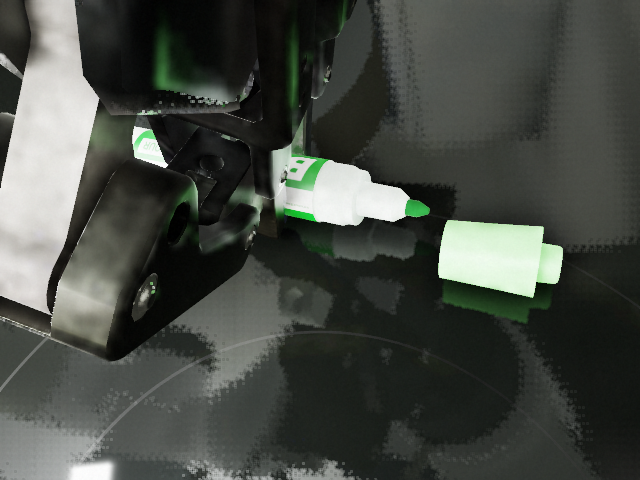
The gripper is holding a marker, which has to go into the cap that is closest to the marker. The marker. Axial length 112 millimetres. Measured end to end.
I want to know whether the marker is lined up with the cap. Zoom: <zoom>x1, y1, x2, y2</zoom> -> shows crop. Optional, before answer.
<zoom>320, 90, 550, 320</zoom>
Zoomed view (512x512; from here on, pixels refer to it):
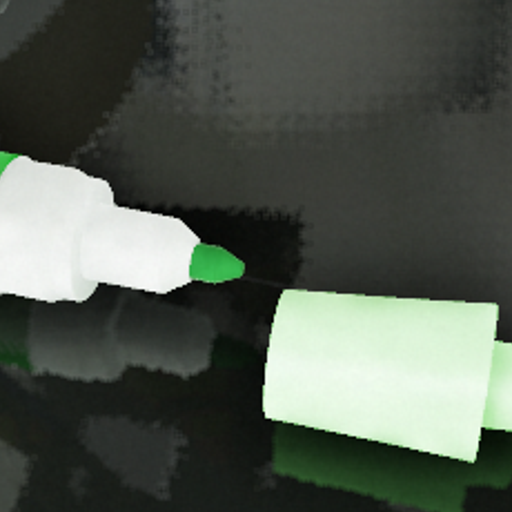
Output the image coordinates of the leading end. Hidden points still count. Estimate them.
(242, 270)
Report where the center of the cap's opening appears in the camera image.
(276, 353)
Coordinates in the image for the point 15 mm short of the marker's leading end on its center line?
(124, 247)
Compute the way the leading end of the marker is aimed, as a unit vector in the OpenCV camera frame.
[0.91, 0.21, -0.36]
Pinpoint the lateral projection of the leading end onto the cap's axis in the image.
(230, 347)
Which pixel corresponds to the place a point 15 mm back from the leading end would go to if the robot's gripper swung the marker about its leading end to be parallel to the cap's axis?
(121, 255)
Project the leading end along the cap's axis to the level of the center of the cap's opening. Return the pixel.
(288, 275)
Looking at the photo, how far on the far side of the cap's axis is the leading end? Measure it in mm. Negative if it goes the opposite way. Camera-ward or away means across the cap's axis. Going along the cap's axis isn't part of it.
1.1
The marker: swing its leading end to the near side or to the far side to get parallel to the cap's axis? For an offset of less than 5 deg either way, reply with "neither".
neither
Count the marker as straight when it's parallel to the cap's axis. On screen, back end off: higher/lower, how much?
Higher, 3.9°
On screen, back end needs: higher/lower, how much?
Lower, 3.9°
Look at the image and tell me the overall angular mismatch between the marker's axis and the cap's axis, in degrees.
4.6 deg
